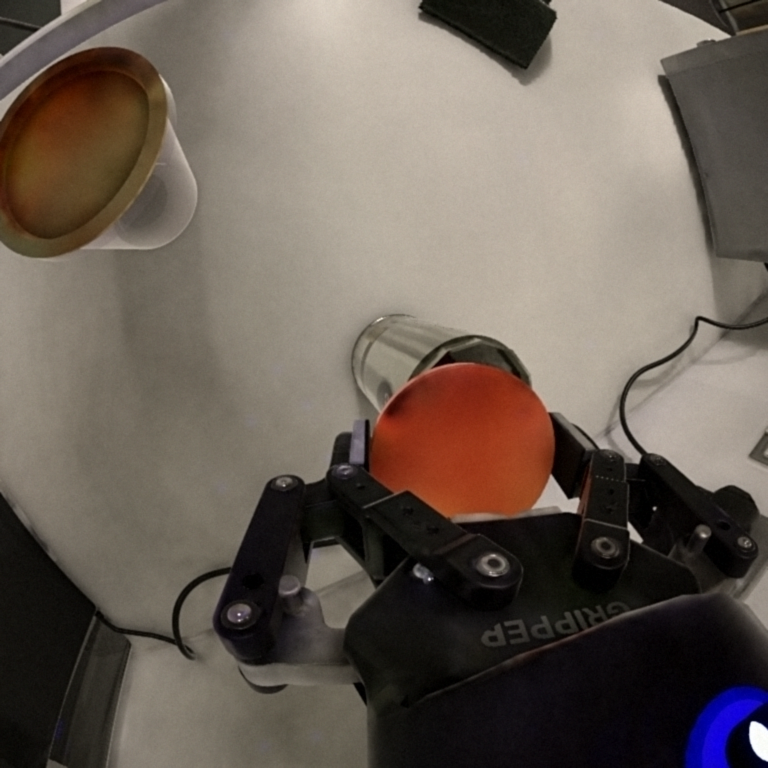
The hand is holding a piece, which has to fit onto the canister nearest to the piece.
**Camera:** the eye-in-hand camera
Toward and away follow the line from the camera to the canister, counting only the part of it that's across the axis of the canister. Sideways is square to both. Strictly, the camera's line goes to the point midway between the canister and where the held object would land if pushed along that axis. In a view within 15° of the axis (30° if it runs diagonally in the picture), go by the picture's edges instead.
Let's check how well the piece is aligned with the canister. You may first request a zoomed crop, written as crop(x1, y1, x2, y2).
crop(200, 190, 580, 570)
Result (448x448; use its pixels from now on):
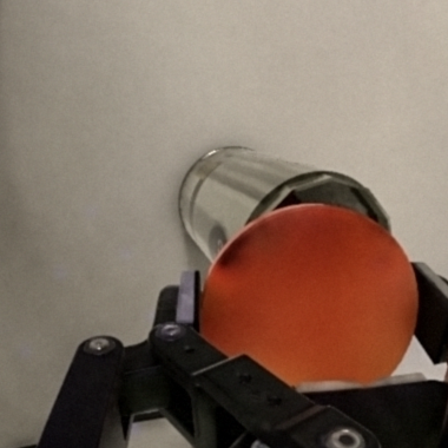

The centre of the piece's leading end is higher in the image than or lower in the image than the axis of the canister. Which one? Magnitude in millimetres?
lower, 19 mm

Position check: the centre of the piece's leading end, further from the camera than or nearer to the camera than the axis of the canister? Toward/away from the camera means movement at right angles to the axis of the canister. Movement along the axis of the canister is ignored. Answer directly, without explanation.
nearer

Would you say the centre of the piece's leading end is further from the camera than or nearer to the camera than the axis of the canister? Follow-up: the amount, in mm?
nearer, 10 mm

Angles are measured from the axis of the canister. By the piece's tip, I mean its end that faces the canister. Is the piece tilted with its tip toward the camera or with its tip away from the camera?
It's tilted 15° with its tip away from the camera.

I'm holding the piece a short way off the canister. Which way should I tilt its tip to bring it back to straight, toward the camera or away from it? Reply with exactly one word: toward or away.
toward

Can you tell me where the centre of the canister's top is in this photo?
(326, 262)

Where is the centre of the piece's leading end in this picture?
(308, 311)

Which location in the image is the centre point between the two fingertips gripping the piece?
(299, 280)

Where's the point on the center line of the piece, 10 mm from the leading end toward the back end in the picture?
(314, 321)

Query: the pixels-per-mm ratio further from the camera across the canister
2.0

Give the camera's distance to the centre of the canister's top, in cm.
18.4 cm

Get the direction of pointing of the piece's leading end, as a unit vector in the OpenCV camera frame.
[-0.02, -0.15, 0.99]

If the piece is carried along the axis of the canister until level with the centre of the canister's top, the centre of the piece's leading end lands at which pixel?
(281, 286)

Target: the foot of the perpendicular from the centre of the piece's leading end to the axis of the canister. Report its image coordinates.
(358, 283)

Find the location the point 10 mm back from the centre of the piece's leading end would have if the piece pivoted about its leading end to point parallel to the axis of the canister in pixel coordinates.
(321, 324)
